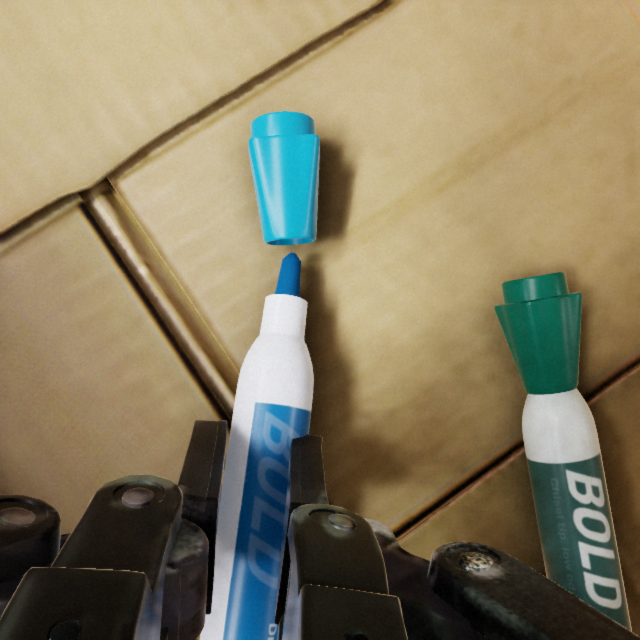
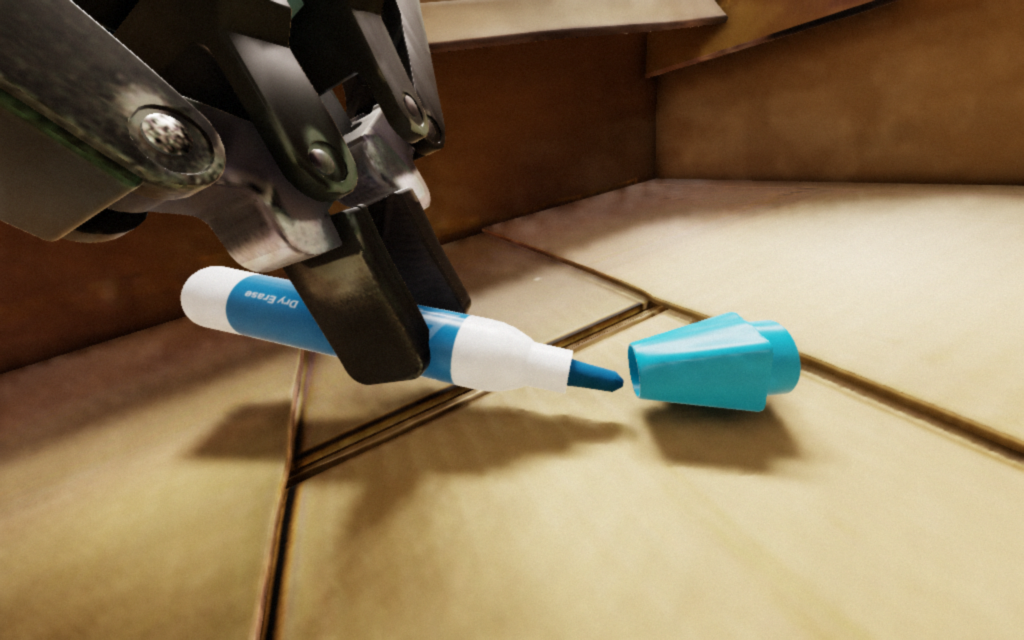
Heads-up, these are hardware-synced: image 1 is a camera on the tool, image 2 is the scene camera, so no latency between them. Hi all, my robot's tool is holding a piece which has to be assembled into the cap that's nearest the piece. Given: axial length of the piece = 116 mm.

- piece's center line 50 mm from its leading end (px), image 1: (265, 464)
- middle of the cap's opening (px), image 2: (633, 370)

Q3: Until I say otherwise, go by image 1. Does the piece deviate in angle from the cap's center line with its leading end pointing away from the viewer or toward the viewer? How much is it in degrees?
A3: away, 14.8°

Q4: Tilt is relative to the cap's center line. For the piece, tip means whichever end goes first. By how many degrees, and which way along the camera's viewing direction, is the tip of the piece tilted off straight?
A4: 14.8° away from the camera
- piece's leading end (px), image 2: (623, 383)
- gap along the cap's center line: 2.5 mm
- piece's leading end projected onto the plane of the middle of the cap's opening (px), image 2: (634, 382)
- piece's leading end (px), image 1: (292, 253)

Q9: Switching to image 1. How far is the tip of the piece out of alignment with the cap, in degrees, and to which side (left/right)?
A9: 10.3 degrees, right

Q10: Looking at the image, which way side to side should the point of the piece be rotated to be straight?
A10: Left
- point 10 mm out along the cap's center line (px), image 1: (292, 283)
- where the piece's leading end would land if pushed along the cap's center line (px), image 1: (291, 243)
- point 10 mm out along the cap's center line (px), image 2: (587, 375)
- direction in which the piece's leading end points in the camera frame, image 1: [0.11, -0.96, 0.26]
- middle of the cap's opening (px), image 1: (290, 241)
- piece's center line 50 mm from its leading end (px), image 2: (419, 340)
